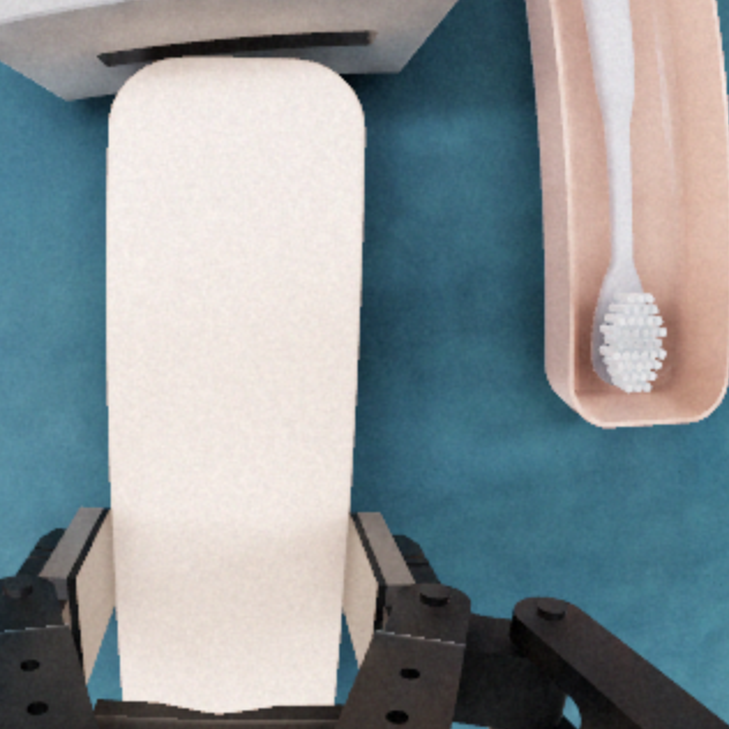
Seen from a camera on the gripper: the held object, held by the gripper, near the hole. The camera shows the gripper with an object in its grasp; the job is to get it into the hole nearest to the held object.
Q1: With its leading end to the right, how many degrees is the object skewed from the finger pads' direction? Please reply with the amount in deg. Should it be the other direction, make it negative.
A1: 0
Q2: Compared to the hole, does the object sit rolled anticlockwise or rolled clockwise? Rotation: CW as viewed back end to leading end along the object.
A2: Clockwise
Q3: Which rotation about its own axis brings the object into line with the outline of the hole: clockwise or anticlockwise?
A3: Anticlockwise
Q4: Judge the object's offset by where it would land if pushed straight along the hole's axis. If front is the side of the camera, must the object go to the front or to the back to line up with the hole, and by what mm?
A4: To the front, 3 mm.
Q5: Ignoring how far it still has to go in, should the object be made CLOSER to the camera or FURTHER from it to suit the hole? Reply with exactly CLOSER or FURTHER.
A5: CLOSER
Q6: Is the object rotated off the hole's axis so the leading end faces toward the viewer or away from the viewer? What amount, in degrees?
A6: 2° away
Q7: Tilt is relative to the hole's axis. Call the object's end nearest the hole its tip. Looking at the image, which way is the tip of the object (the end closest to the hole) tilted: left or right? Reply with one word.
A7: right
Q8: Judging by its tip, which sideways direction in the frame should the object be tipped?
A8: Left
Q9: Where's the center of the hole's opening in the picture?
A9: (237, 45)
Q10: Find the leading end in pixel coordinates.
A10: (237, 60)
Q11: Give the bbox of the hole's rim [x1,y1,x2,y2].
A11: [94, 30, 379, 67]
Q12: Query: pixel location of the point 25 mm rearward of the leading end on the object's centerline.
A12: (235, 180)
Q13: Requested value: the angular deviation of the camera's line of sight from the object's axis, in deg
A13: 74
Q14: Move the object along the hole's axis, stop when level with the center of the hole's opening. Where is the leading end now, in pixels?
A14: (236, 48)
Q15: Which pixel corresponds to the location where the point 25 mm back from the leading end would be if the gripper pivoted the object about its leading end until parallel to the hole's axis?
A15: (247, 180)
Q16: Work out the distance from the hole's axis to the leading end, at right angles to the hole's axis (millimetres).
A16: 3
